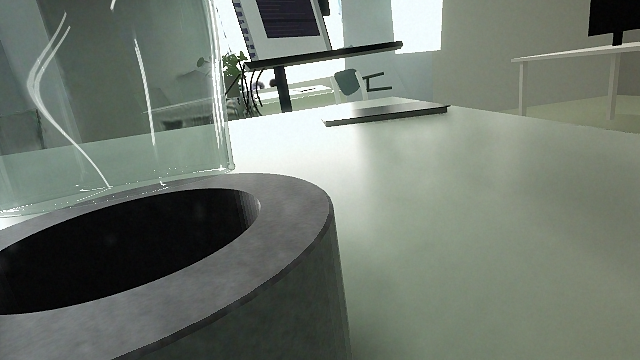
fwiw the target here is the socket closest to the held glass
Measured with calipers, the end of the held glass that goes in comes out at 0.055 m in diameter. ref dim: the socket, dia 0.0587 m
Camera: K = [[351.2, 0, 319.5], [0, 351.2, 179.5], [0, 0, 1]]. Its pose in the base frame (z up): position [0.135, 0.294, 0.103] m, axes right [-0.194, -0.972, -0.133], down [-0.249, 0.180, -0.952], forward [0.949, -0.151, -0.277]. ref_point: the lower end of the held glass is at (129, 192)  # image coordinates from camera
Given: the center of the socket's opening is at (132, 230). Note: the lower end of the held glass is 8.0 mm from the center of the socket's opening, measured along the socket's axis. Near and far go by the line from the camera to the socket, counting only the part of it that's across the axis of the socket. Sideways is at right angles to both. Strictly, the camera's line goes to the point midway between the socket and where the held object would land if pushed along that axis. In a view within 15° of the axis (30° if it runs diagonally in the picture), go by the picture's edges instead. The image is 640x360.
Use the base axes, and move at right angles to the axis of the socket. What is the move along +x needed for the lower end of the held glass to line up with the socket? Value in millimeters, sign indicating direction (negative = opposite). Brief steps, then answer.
Move right ≈ -1.7 mm, along [0.35, -0.94, 0.00]
Move farther from the camera ≈ -2.9 mm, along [0.94, 0.35, 0.00]
x: -1.7 × 0.35 + -2.9 × 0.94 = -3.3 mm
Answer: -3.3
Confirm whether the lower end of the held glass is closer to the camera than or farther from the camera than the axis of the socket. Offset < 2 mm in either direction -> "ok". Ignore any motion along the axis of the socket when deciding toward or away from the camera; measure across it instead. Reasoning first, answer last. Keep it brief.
Lower end at (129, 192), socket at (132, 230)
Gap along the axis ≈ 8.0 mm
Pushed straight in, it lands at (139, 224)
Its miss has a component of 3.7 px farther from the camera
Scale that way ≈ 1.27 px/mm
Offset = 3.7 / 1.27 = 2.9 mm
Answer: farther
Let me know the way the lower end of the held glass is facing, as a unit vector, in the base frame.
[-0.27, -0.04, -0.96]
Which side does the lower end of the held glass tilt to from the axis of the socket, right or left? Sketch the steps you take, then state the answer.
Lower end at (129, 192)
30 mm back along its center line: (99, 65)
If it were straight, that would be at (88, 56)
The difference has a component of 9.0 px right
At about 5.26 px/mm, that's 9.0 / 5.26 = 1.7 mm
Its tail end leans asin(1.7 / 30) = 3° that way, so its lower end points left
Answer: left
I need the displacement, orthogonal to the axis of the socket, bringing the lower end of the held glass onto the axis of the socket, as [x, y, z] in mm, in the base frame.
[-3.4, 0.6, 0.0]
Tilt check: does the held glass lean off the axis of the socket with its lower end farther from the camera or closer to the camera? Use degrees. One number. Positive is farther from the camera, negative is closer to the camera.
-16
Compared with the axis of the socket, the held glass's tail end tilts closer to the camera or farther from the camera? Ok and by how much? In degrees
16 degrees farther
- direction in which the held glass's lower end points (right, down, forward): [0.22, 0.98, 0.02]
